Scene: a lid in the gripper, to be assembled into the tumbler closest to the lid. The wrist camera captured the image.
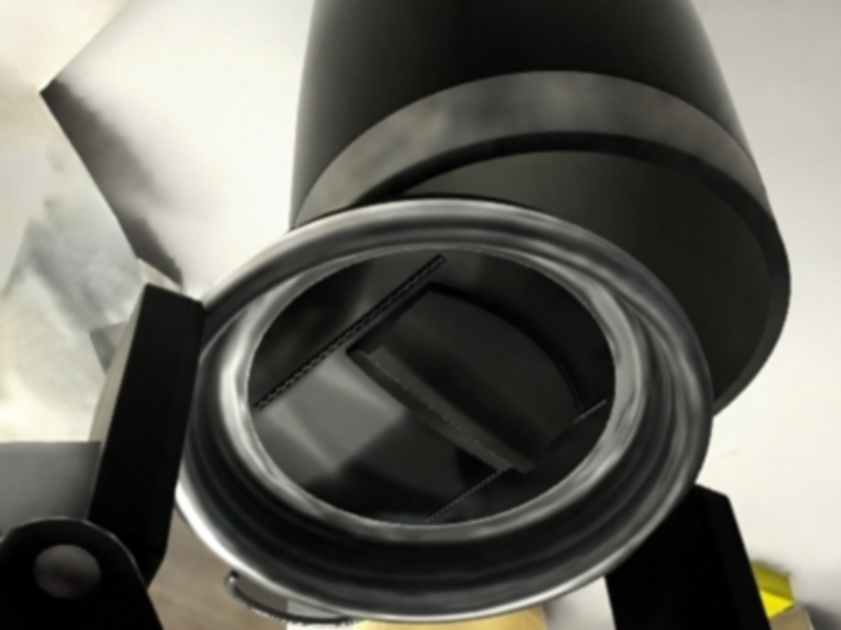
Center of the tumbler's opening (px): (537, 340)
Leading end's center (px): (433, 396)
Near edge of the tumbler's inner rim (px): (529, 151)
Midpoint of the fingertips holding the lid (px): (430, 410)
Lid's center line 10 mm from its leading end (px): (436, 447)
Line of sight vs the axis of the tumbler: 48°
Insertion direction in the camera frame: [-0.07, -0.79, 0.60]
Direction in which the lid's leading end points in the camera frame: [-0.07, -0.69, 0.72]
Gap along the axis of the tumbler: 10 mm
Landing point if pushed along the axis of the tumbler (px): (430, 343)
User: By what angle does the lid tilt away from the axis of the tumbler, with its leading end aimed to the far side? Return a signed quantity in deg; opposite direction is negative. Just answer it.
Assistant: 9
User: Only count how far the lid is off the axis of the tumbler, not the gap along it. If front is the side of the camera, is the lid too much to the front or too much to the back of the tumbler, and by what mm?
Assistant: Too much to the front, 2 mm.
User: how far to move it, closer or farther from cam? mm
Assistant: farther, 2 mm
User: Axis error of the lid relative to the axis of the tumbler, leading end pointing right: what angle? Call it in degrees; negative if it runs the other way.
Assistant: -1
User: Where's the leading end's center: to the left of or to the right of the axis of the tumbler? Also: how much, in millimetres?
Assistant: Left, 15 mm
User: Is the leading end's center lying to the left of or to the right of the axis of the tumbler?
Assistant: Left
